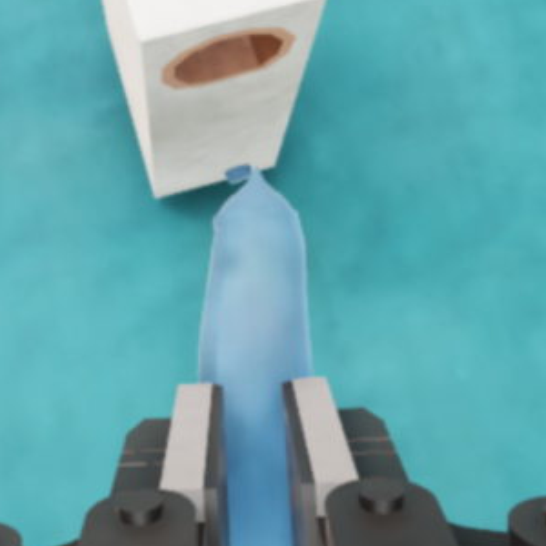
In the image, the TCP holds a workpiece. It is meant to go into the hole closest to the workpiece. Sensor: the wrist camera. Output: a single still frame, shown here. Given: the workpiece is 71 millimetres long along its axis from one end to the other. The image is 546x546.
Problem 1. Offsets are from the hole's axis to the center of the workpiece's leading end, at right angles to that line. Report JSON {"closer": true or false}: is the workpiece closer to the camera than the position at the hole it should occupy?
{"closer": false}
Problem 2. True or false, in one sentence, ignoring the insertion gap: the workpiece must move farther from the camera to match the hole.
False, it must not move farther from the camera.
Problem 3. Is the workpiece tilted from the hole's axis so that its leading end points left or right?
Right
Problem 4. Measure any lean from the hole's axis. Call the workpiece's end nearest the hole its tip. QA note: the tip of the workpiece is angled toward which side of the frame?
Right
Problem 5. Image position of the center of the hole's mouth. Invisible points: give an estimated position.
(228, 59)
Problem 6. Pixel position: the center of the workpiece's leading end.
(256, 164)
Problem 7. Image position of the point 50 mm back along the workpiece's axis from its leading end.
(252, 493)
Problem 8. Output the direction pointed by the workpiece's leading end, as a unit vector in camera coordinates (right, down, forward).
[0.03, -0.96, 0.26]
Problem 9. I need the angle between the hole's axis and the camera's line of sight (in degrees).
70°
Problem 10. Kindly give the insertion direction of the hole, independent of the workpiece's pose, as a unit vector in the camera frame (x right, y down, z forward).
[-0.27, -0.92, 0.29]
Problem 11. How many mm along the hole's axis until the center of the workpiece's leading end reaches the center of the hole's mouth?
16 mm
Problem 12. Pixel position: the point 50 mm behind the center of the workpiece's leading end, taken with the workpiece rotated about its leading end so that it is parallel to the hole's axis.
(355, 480)
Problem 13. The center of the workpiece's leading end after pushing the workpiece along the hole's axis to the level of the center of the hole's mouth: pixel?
(228, 75)
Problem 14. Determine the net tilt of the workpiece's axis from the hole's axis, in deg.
17°
